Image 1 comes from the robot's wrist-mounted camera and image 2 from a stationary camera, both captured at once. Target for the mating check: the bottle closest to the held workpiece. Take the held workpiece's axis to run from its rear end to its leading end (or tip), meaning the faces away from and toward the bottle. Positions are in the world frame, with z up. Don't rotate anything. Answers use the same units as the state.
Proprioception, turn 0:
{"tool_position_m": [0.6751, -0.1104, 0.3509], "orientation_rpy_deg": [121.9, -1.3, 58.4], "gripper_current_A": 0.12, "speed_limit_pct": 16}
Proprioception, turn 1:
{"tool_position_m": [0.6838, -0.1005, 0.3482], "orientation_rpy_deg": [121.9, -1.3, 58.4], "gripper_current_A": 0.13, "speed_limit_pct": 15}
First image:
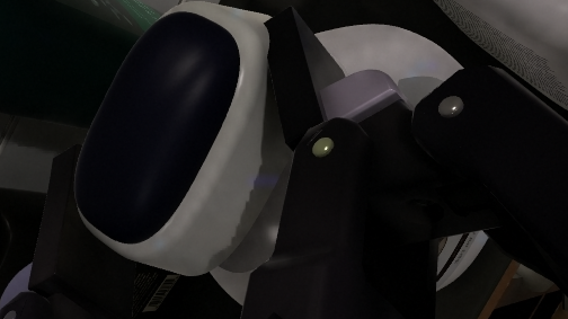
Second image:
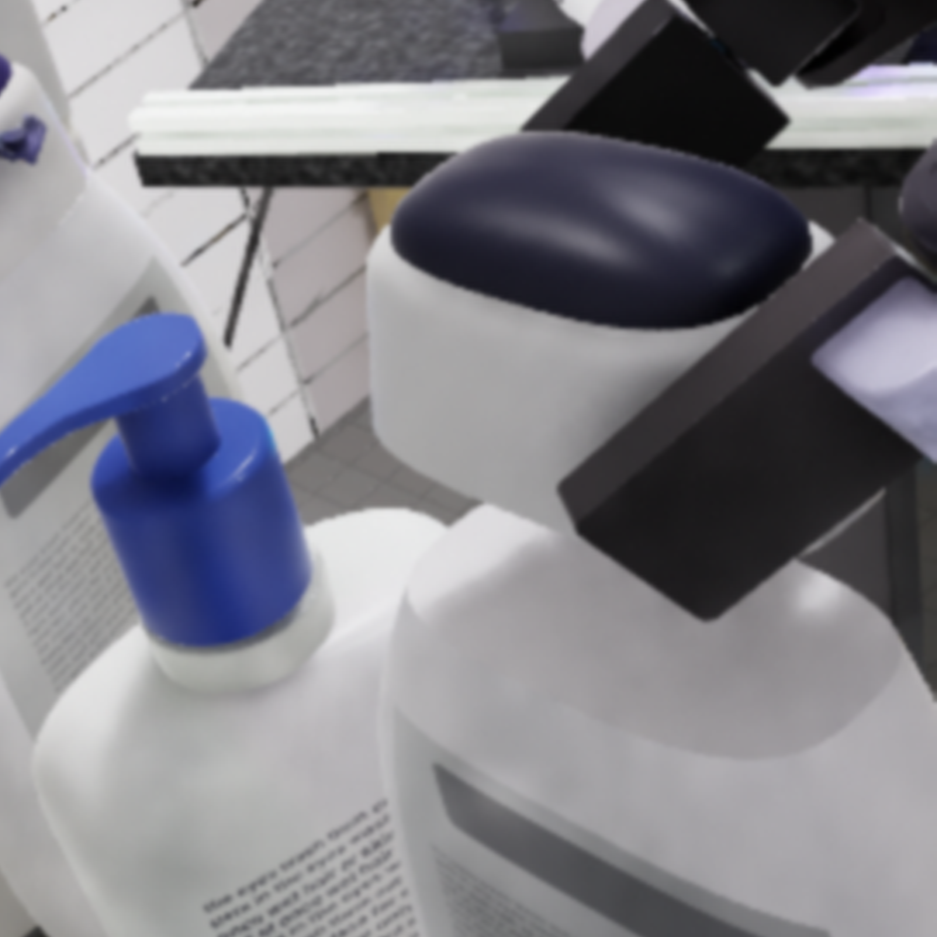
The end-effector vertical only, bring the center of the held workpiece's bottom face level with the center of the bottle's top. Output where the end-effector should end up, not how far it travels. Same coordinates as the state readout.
[0.6838, -0.1005, 0.3218]
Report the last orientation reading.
[121.9, -1.3, 58.4]
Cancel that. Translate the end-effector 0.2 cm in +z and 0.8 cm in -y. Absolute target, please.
[0.6838, -0.1085, 0.3502]
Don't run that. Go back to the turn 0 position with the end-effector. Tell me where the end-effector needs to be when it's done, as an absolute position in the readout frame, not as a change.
[0.6751, -0.1104, 0.3509]
